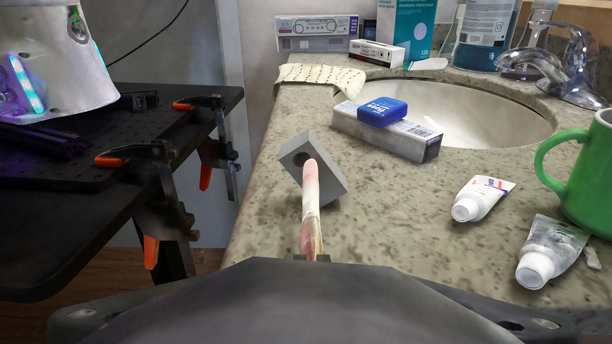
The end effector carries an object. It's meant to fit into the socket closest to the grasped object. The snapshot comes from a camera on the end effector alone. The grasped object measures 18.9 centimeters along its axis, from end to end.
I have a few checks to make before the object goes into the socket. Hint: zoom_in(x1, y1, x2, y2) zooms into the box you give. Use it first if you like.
zoom_in(250, 110, 350, 210)
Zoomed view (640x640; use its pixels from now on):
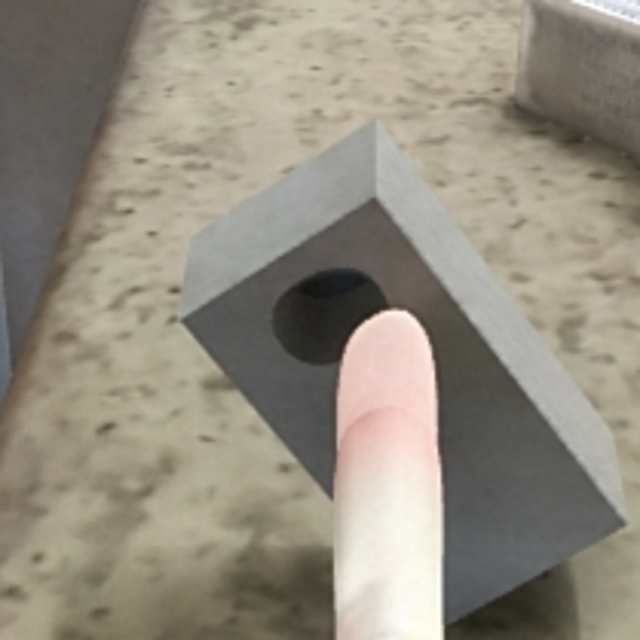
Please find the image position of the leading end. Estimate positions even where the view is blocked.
(386, 329)
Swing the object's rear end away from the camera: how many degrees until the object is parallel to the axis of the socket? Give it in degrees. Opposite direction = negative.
-1
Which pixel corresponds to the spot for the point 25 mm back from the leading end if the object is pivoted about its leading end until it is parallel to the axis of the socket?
(387, 430)
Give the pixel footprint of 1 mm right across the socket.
7.9
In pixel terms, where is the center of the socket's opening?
(330, 316)
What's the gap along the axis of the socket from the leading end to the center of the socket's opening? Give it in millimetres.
1 mm
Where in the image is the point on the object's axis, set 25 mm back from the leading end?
(386, 433)
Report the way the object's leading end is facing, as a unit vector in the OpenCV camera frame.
[0.01, -0.51, 0.86]
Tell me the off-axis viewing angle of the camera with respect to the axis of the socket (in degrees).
28
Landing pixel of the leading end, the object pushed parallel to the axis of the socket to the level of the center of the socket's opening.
(386, 324)
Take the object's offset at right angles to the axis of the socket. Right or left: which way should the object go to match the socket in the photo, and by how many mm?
Left, 7 mm
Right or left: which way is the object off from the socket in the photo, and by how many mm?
Right, 7 mm
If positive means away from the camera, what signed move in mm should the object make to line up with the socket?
-1 mm
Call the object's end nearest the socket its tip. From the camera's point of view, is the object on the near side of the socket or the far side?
The far side.
